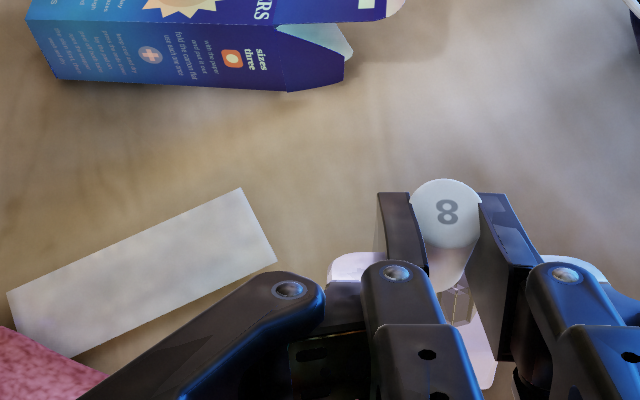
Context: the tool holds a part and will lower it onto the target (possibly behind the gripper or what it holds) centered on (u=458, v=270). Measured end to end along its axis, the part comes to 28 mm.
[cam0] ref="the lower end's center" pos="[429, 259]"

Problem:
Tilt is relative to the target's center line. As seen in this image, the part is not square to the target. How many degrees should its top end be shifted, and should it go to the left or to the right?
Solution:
7 degrees, to the left
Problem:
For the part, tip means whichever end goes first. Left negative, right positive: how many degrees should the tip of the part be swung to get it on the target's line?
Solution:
7°
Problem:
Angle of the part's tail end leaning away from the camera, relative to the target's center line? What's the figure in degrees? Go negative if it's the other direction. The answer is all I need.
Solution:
-2
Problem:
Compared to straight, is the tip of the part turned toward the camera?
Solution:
No
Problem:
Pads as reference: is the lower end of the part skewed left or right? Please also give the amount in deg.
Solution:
0°
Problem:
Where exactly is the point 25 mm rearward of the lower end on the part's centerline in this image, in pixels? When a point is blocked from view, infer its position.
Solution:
[445, 217]
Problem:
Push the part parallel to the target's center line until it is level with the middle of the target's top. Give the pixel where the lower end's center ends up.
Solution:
[428, 270]
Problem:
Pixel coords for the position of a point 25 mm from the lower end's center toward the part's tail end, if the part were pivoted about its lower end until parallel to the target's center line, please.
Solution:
[431, 212]
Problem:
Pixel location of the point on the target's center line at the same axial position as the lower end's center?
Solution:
[459, 260]
